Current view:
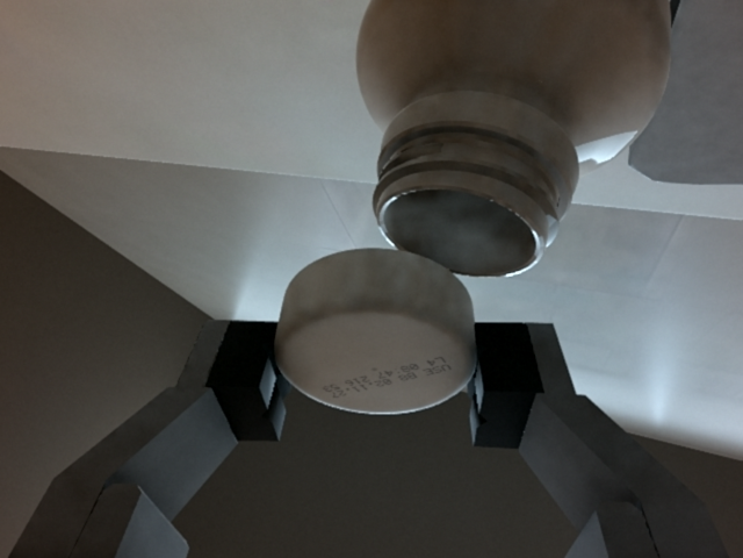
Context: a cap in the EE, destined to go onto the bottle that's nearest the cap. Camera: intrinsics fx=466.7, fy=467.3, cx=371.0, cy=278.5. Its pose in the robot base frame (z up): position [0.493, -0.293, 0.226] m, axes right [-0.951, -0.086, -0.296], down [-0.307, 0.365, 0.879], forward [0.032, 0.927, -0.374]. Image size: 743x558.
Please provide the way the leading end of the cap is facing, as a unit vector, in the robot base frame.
[0.19, 0.36, -0.91]

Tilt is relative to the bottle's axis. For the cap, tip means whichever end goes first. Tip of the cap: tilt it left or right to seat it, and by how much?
Right by 12°

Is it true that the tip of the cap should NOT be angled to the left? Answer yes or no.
yes

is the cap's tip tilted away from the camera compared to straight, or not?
yes

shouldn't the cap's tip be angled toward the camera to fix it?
yes

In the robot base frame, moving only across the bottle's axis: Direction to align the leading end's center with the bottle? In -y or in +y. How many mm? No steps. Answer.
11.4 mm -y

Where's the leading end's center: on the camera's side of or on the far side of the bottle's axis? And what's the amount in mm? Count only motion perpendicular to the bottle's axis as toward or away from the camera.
10.7 mm to the far side

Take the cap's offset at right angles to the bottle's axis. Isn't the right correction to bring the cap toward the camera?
Yes

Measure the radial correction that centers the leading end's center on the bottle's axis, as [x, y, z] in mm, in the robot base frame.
[-10.0, -11.4, 0.0]
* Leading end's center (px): (377, 314)
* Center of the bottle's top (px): (455, 238)
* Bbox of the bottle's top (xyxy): [374, 185, 546, 279]
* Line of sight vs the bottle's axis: 60°
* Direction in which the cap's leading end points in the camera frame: [0.06, -0.73, 0.68]
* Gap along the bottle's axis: 16.1 mm
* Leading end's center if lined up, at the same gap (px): (435, 313)
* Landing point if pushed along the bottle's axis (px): (398, 247)
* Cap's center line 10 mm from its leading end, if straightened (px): (362, 360)
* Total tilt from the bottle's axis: 24°
